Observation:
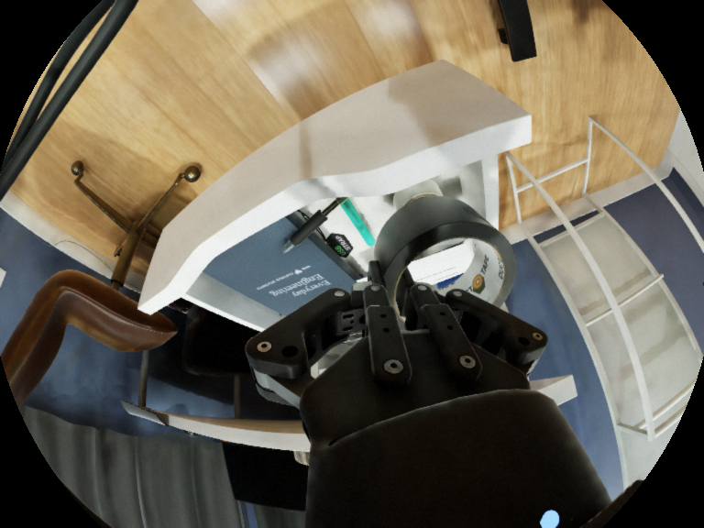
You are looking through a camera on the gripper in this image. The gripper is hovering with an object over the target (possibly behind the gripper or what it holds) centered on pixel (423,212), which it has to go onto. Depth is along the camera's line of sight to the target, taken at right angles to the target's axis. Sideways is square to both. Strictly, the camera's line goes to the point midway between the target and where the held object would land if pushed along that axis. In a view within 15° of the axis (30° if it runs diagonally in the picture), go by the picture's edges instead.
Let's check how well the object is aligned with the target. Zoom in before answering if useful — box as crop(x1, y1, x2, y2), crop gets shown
crop(300, 160, 520, 380)
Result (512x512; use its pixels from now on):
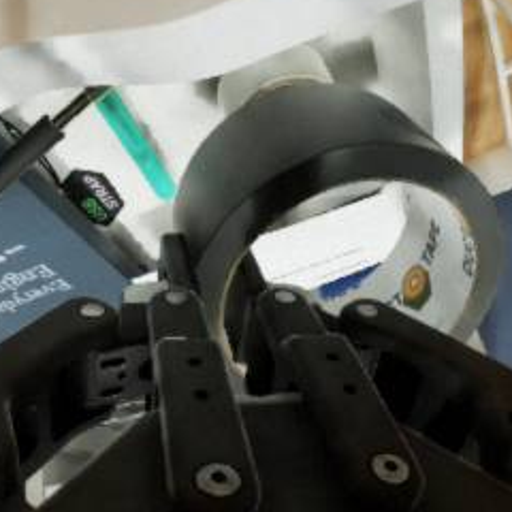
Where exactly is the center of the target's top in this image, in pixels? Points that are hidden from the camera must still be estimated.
[286, 120]
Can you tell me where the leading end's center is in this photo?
[310, 215]
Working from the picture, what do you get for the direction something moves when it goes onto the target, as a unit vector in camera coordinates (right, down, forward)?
[-0.12, -0.83, 0.54]
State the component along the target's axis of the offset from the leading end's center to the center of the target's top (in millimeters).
48.4 mm
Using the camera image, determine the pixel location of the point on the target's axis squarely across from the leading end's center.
[325, 218]
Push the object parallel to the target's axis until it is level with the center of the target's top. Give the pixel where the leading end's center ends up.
[273, 116]
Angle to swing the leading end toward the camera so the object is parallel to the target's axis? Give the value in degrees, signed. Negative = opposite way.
24
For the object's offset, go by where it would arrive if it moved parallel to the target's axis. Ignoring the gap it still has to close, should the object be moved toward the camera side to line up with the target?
No
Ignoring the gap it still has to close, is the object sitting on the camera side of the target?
Yes
